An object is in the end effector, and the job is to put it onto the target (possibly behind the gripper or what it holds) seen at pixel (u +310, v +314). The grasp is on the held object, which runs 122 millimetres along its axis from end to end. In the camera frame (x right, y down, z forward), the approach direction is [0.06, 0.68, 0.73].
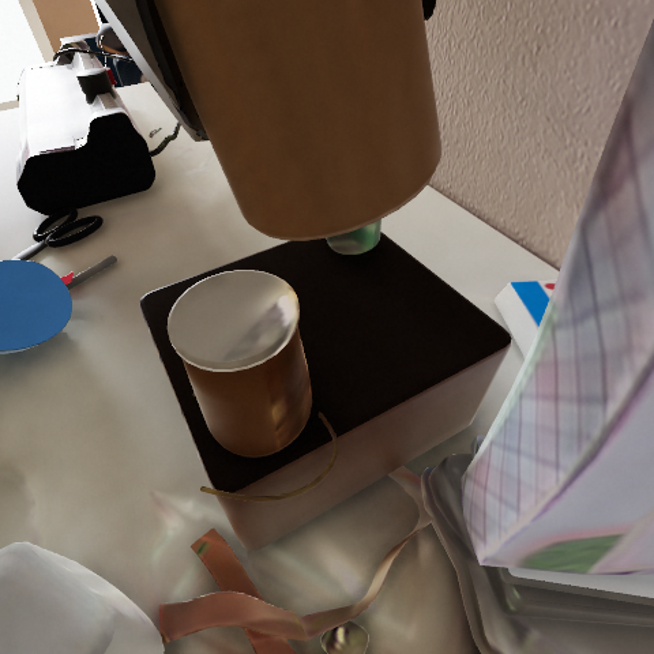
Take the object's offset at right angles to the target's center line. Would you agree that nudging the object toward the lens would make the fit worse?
Yes

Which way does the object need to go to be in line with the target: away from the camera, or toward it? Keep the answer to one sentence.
It needs to go away from the camera.

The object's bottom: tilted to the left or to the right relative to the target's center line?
Right

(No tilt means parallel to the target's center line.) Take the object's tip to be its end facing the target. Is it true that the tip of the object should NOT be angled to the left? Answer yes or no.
no

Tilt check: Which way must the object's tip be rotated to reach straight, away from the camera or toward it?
The tip must be rotated 2° away from the camera.

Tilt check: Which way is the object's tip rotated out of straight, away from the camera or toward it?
The tip is rotated 2° toward the camera.

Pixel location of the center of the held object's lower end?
(337, 183)

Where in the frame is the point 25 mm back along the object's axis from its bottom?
(317, 110)

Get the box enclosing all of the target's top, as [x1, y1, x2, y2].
[135, 213, 520, 502]

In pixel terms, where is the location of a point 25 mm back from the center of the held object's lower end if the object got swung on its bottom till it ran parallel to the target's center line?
(339, 107)

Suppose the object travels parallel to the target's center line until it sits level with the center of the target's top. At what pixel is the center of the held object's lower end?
(334, 333)

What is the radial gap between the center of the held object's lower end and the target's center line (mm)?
18 mm
